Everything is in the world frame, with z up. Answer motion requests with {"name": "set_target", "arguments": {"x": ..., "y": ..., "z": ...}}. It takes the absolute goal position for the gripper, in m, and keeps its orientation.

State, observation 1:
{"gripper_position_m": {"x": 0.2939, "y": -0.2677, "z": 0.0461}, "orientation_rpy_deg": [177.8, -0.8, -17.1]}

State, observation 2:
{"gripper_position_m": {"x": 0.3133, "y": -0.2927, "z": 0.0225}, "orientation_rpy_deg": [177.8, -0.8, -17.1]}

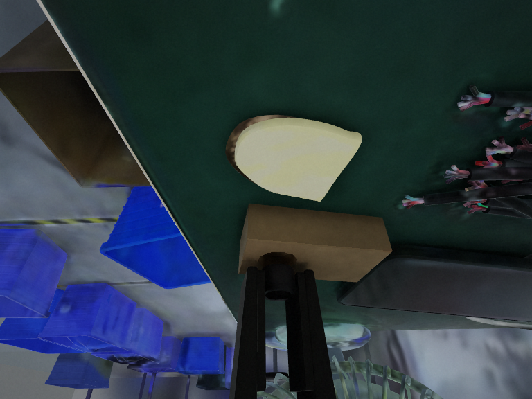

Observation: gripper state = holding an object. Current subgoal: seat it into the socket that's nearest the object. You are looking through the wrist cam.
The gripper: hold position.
{"name": "set_target", "arguments": {"x": 0.3133, "y": -0.2927, "z": 0.0225}}

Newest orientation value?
[177.8, -0.8, -17.1]

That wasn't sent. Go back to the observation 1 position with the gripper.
{"name": "set_target", "arguments": {"x": 0.2939, "y": -0.2677, "z": 0.0461}}
